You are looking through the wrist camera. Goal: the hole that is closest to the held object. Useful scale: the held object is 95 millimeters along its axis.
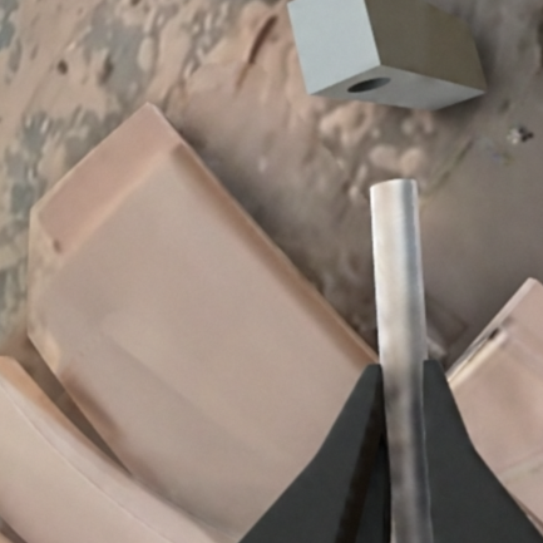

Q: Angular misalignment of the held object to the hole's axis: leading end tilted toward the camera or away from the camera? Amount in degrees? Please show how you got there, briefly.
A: If it were straight, the held object would be seen about 85° from end-on
It's seen about 74° from end-on
Its tail end leans 85 - 74 = 11° toward the camera, so its leading end points away from the camera
Answer: Away, 11°

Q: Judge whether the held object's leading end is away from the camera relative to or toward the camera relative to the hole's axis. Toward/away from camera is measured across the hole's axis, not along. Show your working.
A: Leading end at [393, 182], hole at [369, 85]
Gap along the axis ≈ 28.5 mm
Pushed straight in, it lands at [364, 66]
Its miss has a component of 19.1 px toward the camera
Scale that way ≈ 1.03 px/mm
Offset = 19.1 / 1.03 = 18.5 mm
Answer: Toward

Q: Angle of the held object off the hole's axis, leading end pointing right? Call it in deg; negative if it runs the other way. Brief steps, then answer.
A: Leading end at [393, 182]
50 mm back along its center line: [409, 404]
If it were straight, that would be at [448, 390]
The difference has a component of 40.0 px left
At about 4.41 px/mm, that's 40.0 / 4.41 = 9.1 mm
Its tail end leans asin(9.1 / 50) = 10° that way, so its leading end points right
Answer: 10
